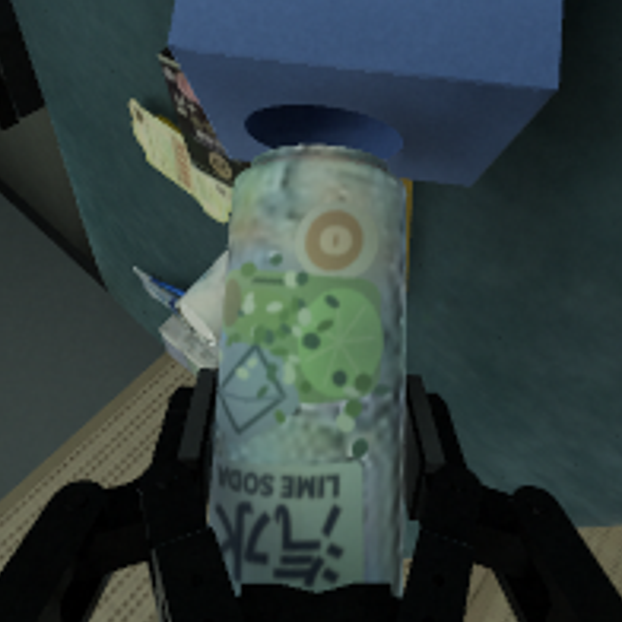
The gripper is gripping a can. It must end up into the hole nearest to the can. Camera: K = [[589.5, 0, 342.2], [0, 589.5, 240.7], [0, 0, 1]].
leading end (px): [321, 167]
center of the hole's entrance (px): [324, 137]
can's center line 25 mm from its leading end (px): [318, 244]
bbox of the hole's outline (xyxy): [244, 104, 403, 162]
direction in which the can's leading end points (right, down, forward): [0.03, -0.98, 0.21]
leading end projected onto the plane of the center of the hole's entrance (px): [327, 119]
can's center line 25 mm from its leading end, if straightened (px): [312, 244]
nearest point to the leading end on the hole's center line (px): [318, 181]
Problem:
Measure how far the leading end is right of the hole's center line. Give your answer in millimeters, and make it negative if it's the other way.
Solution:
+0.4
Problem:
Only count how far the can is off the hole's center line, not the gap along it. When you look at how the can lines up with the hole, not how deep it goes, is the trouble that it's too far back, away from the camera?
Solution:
No
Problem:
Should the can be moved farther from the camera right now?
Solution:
Yes
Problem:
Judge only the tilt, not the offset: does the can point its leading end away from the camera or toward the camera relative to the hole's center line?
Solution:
away
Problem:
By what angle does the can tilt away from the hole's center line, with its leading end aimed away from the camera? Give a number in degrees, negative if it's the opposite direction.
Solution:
+2
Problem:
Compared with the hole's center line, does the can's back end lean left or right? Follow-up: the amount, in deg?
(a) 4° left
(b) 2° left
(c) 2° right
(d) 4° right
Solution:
d
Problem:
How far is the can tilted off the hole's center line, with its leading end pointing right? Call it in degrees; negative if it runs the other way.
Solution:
-4
